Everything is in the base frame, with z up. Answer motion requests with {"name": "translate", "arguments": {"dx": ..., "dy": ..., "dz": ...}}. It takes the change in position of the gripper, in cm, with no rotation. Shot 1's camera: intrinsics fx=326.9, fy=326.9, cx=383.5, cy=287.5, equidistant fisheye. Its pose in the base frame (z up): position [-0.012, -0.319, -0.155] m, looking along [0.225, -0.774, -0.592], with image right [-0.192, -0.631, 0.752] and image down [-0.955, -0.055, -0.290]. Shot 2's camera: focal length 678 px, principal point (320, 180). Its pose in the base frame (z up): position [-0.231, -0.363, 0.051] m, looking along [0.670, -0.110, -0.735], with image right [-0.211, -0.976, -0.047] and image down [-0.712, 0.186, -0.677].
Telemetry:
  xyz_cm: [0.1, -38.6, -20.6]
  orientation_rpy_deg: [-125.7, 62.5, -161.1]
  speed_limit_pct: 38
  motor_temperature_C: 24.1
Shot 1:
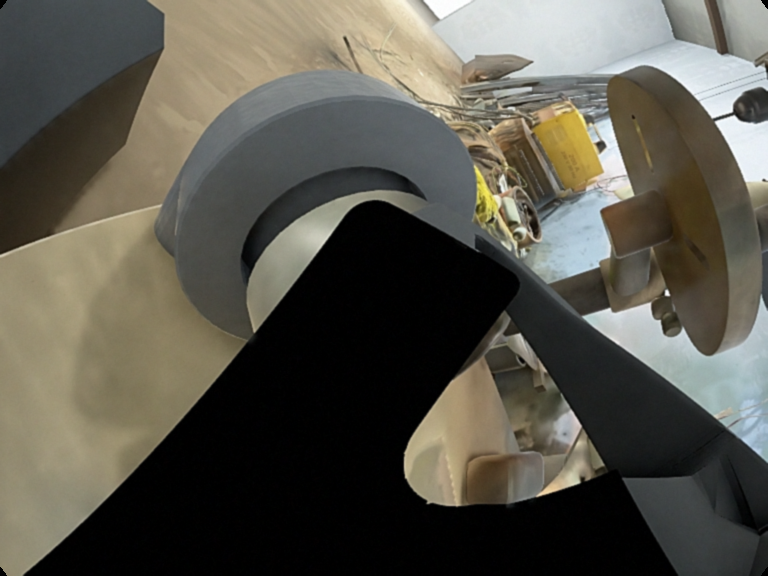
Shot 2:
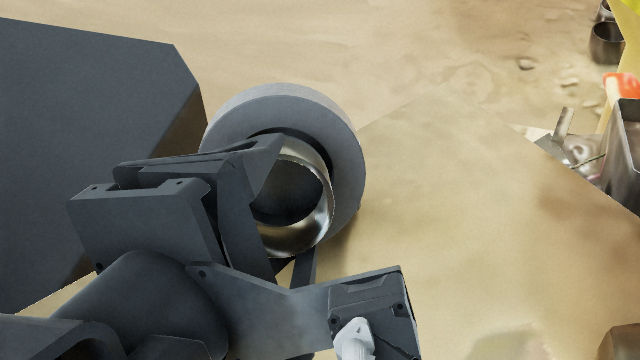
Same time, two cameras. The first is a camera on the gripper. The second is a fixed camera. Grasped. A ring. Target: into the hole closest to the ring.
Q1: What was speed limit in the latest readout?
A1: 38%
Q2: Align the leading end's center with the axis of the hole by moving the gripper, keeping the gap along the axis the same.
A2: {"name": "translate", "arguments": {"dx": -0.1, "dy": -0.2, "dz": -0.1}}
